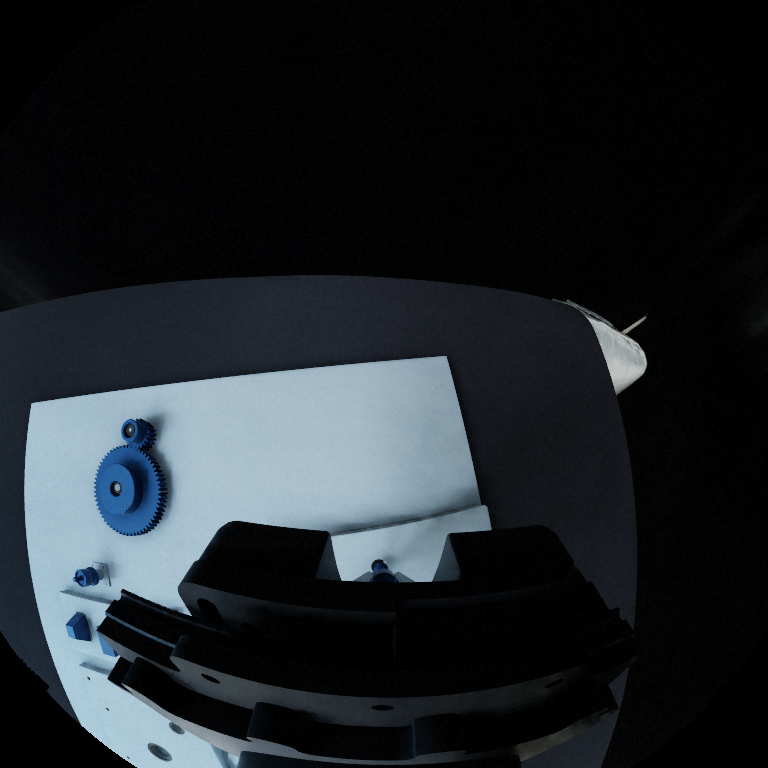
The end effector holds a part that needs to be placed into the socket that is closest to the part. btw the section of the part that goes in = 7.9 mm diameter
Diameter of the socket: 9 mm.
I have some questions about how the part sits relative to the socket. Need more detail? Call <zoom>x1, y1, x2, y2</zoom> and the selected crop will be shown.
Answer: <zoom>330, 530, 430, 630</zoom>
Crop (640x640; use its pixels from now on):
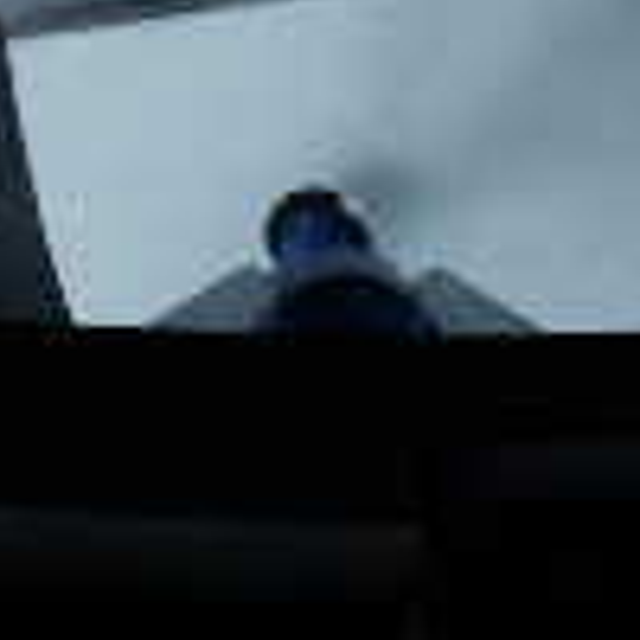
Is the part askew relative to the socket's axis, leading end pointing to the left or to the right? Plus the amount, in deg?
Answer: 5° right
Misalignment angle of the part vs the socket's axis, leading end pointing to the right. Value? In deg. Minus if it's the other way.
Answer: 5
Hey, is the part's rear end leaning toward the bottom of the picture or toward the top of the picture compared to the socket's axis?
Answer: down
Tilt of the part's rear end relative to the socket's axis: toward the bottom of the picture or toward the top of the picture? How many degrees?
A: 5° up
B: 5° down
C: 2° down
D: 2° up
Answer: B
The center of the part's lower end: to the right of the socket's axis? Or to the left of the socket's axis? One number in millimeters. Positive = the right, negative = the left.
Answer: 0
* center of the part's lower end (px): (326, 247)
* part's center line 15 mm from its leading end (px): (336, 296)
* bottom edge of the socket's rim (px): (315, 279)
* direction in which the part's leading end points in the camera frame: [-0.06, 0.29, 0.95]
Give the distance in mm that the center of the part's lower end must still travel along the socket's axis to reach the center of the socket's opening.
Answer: Hard to tell when looking along the axis: probably 0 to 15 mm. A look from the side would help.
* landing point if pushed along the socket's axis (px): (317, 235)
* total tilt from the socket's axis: 7°
